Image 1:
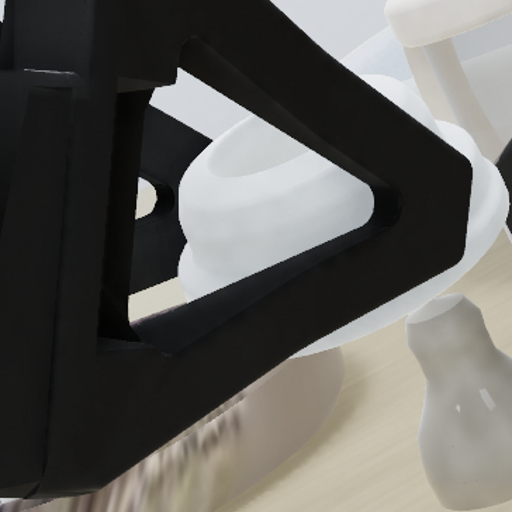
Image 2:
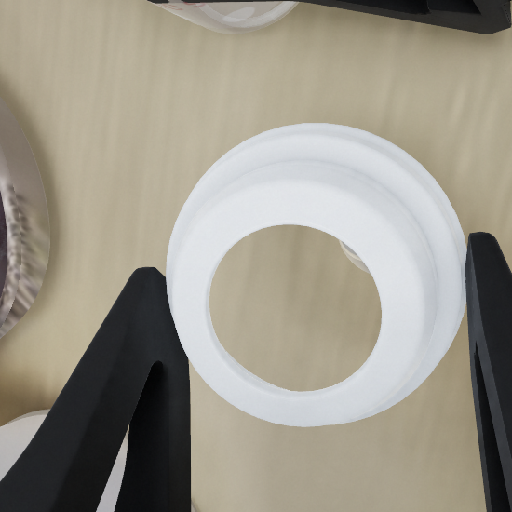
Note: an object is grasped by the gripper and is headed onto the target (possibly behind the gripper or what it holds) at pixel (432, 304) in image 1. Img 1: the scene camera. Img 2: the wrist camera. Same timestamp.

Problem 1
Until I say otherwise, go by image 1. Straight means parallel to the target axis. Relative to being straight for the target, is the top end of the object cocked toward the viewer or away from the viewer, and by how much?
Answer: Toward the viewer, 12°
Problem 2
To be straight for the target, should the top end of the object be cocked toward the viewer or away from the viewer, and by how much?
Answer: Away from the viewer, 12°
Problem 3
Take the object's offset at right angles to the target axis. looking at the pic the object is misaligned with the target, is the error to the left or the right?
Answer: to the left
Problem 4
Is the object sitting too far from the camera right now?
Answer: Yes
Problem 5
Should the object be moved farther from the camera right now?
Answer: No
